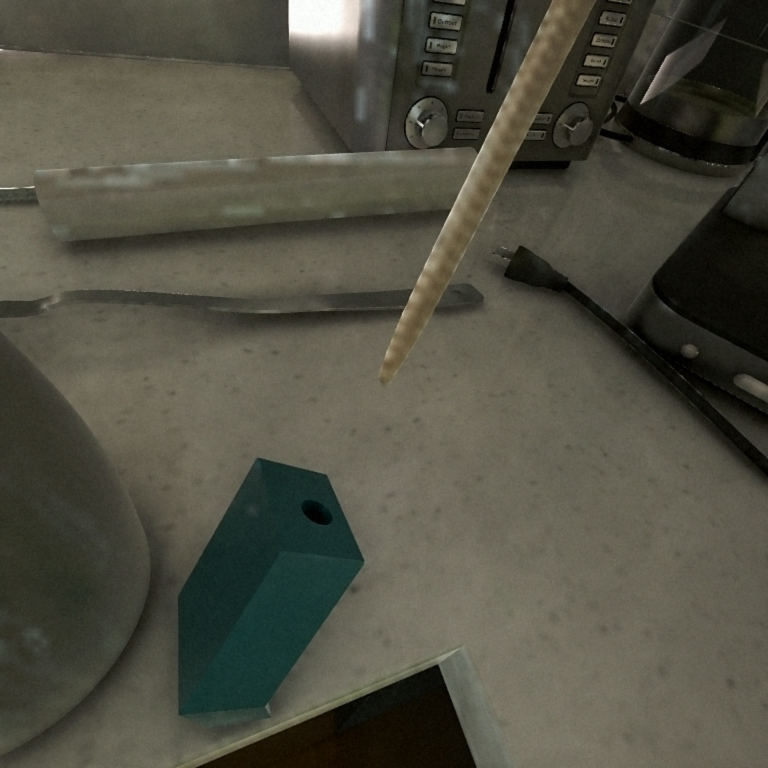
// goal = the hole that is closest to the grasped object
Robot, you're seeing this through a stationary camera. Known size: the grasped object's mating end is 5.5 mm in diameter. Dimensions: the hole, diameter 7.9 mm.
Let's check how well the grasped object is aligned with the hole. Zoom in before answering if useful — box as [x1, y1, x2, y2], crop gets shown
[160, 230, 500, 570]
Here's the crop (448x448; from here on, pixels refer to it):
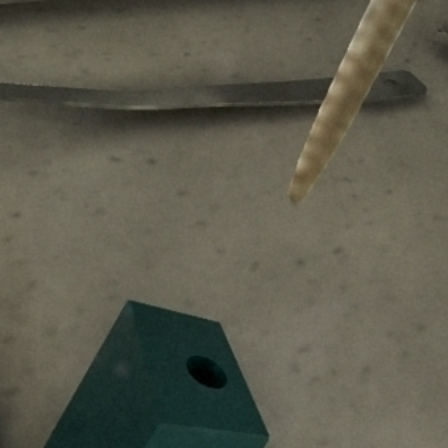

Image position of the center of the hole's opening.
(206, 371)

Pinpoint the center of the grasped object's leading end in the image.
(293, 200)

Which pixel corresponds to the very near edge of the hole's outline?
(200, 383)

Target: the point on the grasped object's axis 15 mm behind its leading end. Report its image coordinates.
(335, 117)

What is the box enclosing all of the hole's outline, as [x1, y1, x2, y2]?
[186, 355, 227, 388]

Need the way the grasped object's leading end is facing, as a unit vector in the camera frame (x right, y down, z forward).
[-0.42, 0.83, 0.38]

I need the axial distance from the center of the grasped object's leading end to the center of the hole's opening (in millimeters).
33.9

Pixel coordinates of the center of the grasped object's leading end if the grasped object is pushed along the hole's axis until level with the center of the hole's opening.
(191, 362)

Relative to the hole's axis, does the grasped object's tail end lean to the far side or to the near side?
Near side

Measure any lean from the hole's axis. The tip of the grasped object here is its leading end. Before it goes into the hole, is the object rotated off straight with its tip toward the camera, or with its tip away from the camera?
It's rotated with its tip away from the camera.

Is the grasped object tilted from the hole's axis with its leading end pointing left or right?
Right

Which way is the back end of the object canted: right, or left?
It's canted left.

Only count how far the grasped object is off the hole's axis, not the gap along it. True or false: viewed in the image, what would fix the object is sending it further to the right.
True

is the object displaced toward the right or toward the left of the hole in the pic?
toward the left

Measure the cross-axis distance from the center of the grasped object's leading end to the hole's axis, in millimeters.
3.0
